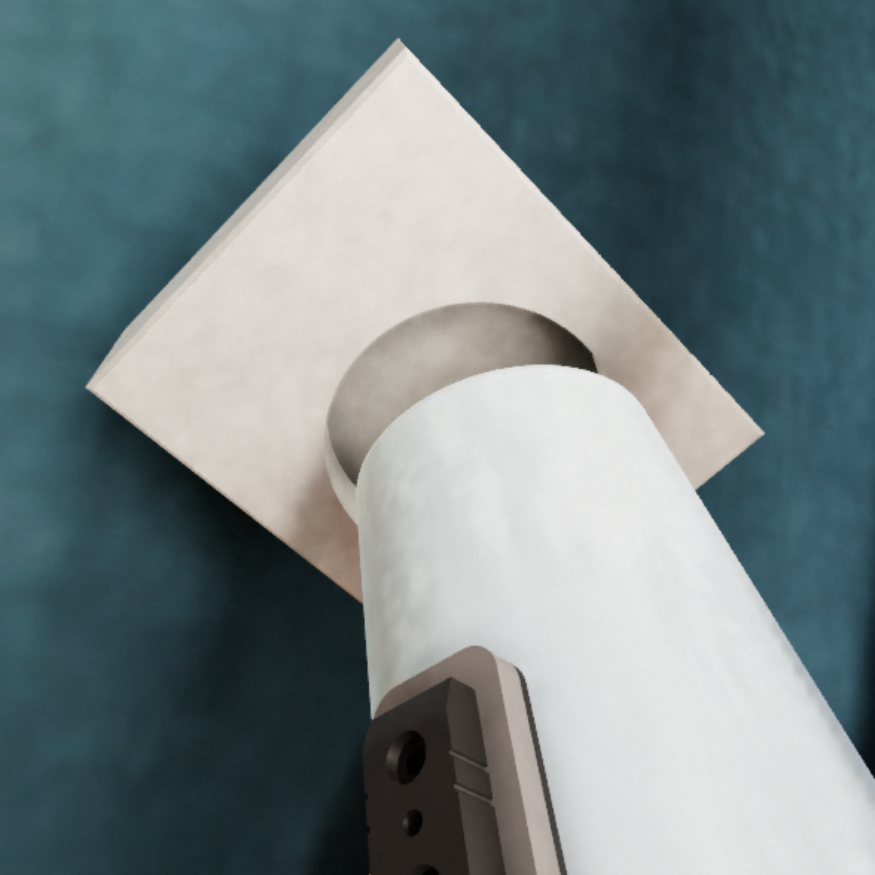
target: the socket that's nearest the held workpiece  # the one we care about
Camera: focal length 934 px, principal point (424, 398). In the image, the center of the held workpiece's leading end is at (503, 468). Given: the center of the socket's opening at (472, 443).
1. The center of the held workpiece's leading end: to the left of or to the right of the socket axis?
right

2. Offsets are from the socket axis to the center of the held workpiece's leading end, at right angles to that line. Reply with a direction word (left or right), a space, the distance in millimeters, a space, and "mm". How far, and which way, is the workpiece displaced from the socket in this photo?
right 4.9 mm

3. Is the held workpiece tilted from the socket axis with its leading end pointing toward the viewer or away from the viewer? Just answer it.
toward

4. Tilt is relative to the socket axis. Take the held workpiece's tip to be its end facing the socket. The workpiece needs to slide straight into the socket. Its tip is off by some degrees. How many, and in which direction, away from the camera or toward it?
23.7 degrees, toward the camera.

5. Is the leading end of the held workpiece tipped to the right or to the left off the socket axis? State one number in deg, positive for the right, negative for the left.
-1.3

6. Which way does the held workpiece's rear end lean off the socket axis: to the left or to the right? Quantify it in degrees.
1.3° right
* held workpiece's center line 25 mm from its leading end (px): (534, 567)
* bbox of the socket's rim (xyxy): [324, 302, 617, 568]
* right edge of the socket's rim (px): (616, 404)
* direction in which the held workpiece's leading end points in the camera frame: [-0.19, -0.71, 0.68]
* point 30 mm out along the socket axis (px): (490, 512)
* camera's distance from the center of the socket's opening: 21.0 cm
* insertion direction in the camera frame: [-0.06, -0.40, 0.91]
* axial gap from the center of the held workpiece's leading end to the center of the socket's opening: 14.1 mm
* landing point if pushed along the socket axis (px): (494, 438)
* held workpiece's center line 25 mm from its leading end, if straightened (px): (522, 531)
